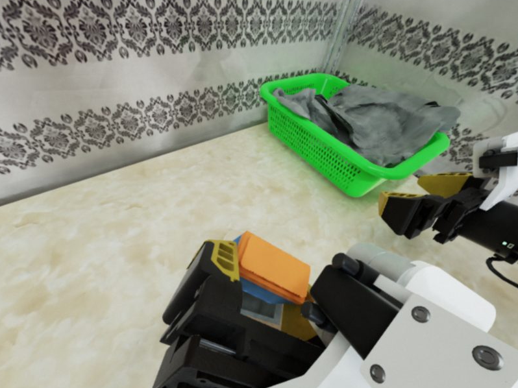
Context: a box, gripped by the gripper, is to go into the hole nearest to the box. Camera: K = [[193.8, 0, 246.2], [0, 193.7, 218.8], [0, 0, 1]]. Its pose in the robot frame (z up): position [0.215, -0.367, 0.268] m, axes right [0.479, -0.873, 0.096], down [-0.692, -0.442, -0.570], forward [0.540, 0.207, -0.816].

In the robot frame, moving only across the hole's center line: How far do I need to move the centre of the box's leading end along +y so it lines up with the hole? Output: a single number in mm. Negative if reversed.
-6.1
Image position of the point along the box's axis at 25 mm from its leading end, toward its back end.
(260, 271)
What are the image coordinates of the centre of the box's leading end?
(248, 274)
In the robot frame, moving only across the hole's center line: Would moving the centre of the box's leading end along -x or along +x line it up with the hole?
-x
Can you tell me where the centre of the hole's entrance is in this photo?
(247, 288)
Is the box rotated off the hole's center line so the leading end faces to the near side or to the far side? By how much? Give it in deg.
0.3° to the far side
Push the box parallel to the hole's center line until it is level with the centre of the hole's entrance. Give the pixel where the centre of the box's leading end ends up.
(247, 274)
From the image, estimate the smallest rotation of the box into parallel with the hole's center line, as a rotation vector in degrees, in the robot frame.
[1, 0, 0]
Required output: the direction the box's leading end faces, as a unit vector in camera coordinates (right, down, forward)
[-0.43, 0.36, 0.83]
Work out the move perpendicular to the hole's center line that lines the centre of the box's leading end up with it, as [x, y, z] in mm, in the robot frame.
[-11.2, -6.1, -2.7]
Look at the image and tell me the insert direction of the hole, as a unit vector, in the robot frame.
[0.00, 0.40, -0.92]
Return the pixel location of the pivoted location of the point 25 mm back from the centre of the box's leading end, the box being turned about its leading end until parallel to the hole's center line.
(261, 271)
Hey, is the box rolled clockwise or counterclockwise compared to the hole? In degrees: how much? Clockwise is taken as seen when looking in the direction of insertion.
5.9° clockwise
